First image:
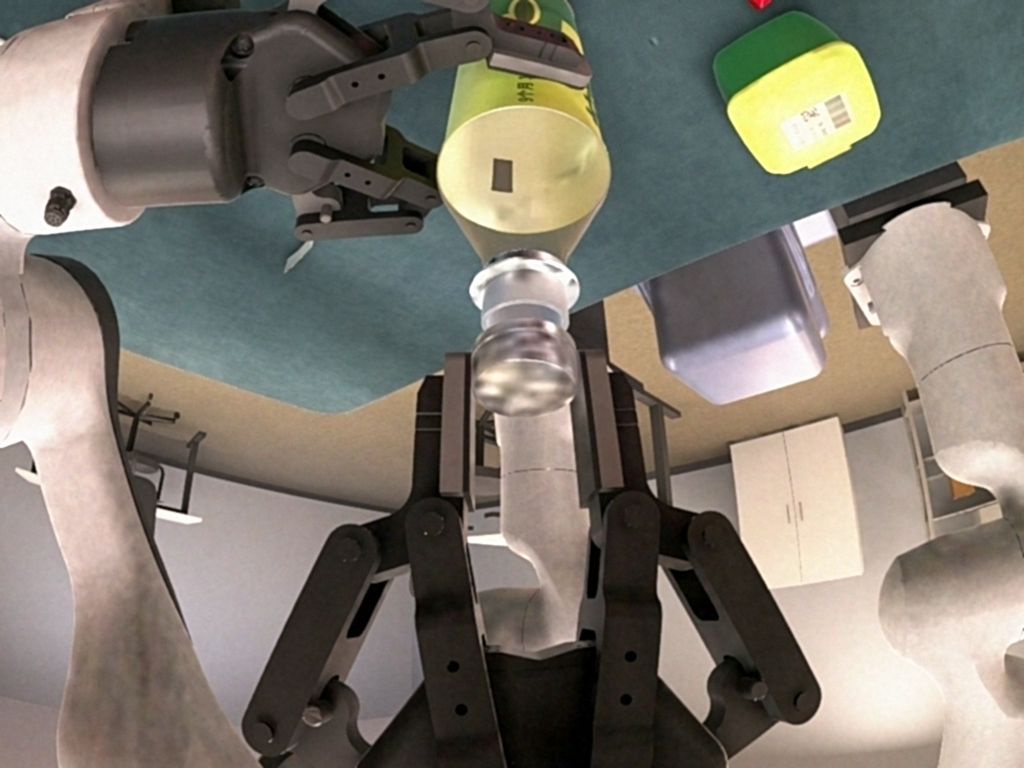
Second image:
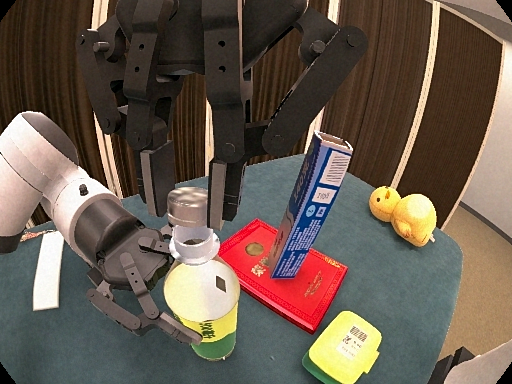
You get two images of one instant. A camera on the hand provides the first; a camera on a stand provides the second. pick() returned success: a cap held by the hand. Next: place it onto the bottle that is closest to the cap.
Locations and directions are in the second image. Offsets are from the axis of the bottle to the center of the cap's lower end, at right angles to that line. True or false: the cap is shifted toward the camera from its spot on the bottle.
False
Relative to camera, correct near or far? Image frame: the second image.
Near
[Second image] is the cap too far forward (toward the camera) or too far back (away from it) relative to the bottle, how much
too far back, 2.5 mm
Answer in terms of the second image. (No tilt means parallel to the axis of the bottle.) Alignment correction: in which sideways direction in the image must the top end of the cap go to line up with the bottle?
Left
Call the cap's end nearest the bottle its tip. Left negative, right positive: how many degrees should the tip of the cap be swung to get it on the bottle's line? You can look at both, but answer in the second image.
6°
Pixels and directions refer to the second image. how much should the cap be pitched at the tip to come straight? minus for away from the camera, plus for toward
-11°
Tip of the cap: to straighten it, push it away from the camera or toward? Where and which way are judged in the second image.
Away
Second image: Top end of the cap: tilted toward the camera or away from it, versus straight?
Away
